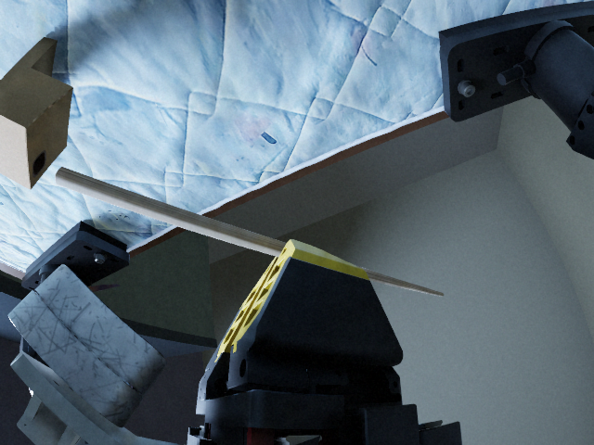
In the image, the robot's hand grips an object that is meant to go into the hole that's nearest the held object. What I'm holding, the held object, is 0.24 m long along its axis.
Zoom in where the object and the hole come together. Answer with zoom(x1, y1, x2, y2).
zoom(10, 120, 120, 230)
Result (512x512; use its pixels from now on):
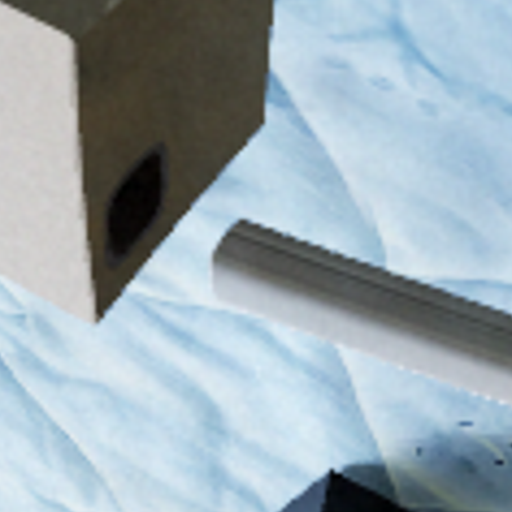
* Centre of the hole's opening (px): (136, 205)
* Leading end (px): (224, 257)
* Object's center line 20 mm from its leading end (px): (391, 318)
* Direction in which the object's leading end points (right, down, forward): [-0.88, -0.30, -0.37]
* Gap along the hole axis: 14.3 mm
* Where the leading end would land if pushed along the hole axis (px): (117, 203)

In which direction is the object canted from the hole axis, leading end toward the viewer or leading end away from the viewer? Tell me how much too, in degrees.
3.4° away

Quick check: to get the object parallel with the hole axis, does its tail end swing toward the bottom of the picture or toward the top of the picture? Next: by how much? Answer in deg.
5.5° down

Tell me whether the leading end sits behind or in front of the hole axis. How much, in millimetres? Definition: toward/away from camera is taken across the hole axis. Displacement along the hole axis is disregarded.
4.4 mm in front

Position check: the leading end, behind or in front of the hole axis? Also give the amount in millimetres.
4.4 mm in front
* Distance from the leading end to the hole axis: 4.4 mm
